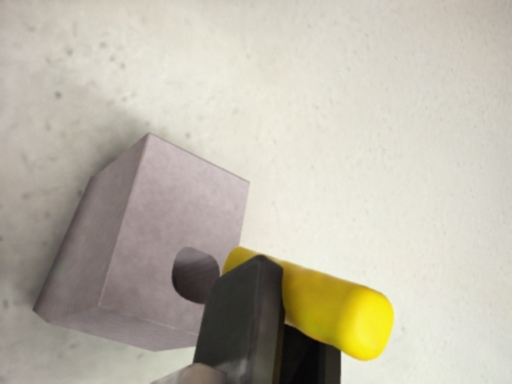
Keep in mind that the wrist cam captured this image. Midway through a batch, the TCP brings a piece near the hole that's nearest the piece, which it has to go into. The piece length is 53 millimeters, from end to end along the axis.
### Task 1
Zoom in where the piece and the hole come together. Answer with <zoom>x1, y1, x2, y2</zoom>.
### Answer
<zoom>130, 114, 400, 384</zoom>
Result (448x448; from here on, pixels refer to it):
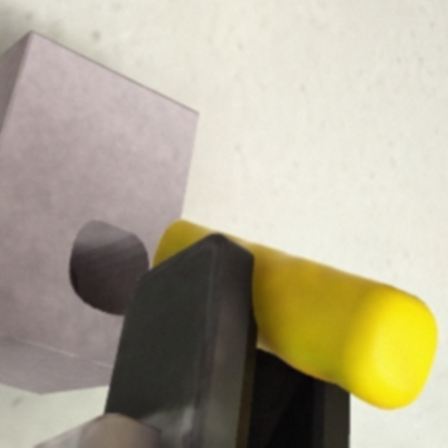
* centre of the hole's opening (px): (110, 267)
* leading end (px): (180, 259)
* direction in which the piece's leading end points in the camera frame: [-0.49, -0.06, 0.87]
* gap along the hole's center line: 22.4 mm
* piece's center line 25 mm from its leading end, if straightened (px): (284, 228)
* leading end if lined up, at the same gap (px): (182, 243)
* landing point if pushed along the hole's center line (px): (108, 281)
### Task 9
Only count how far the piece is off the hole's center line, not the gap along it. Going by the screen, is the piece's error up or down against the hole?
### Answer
The error is down on the screen.
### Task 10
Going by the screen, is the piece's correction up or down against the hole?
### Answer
The correction is up on the screen.
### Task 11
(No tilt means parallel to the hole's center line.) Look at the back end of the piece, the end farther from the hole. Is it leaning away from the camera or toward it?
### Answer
Toward it
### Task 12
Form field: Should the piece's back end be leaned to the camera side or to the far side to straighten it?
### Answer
The back end should be leaned 13.2° to the far side.
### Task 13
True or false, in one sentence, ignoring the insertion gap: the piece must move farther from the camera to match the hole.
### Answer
True, it must move farther from the camera.
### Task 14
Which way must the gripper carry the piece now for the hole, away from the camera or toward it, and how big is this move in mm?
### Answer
Away from the camera, 1.3 mm.
